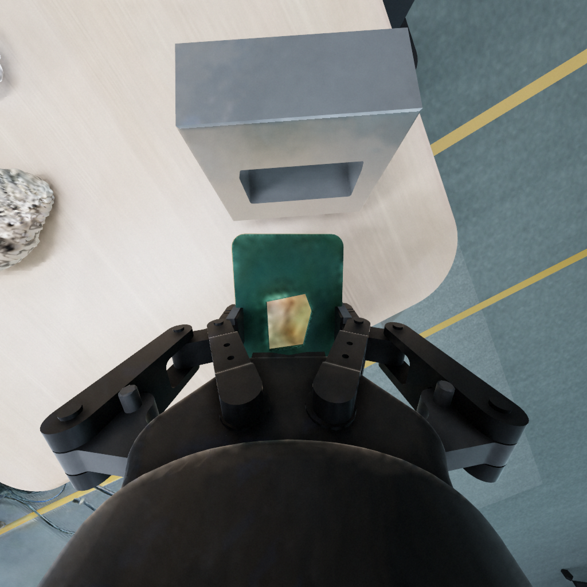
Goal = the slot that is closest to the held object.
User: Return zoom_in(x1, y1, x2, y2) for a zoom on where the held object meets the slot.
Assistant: zoom_in(180, 100, 470, 390)
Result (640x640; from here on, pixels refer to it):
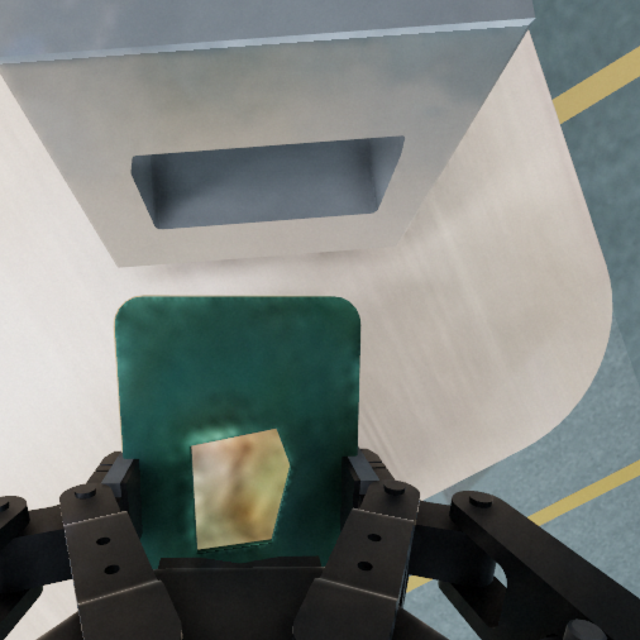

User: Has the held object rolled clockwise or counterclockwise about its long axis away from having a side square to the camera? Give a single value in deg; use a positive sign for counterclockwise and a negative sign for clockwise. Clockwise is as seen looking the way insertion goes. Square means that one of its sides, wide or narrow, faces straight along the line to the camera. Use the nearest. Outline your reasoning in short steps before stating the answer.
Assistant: Across its leading end, its midline runs from (134, 299) to (338, 296)
Square to the camera, that would run from (134, 298) to (338, 296)
So it's rolled about 1° counterclockwise
So: 1

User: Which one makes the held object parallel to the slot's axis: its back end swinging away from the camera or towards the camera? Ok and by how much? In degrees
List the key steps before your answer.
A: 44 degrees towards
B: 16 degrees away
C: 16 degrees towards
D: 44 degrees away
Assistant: If it were straight, the held object would be seen about 67° from end-on
It's seen about 83° from end-on
Its back end leans 83 - 67 = 16° away from the camera, so its leading end points towards the camera
So: C

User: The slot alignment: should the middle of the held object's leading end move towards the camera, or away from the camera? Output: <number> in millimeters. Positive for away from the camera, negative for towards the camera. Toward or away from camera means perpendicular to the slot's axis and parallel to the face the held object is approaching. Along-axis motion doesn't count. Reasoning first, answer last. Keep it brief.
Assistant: Leading end at (236, 297), slot at (266, 188)
Gap along the axis ≈ 31.6 mm
Pushed straight in, it lands at (229, 202)
Its miss has a component of 10.4 px away from the camera
Scale that way ≈ 2.04 px/mm
Offset = 10.4 / 2.04 = 5.1 mm
So: -5.1

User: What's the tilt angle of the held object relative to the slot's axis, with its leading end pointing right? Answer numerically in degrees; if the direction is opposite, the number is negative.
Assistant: 4

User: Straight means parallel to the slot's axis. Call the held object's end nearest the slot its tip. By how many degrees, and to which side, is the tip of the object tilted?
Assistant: 4° to the right

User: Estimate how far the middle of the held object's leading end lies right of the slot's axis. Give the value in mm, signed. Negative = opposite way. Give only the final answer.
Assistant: -11.8

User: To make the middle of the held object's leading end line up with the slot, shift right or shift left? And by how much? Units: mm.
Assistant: Right, 11.8 mm

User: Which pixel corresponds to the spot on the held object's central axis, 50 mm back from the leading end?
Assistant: (239, 457)

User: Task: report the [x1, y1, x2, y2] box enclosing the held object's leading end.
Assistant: [128, 290, 338, 304]

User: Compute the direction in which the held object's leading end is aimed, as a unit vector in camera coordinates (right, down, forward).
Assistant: [-0.01, -0.99, -0.15]

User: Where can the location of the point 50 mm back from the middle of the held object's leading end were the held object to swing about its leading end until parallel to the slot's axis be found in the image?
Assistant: (250, 460)
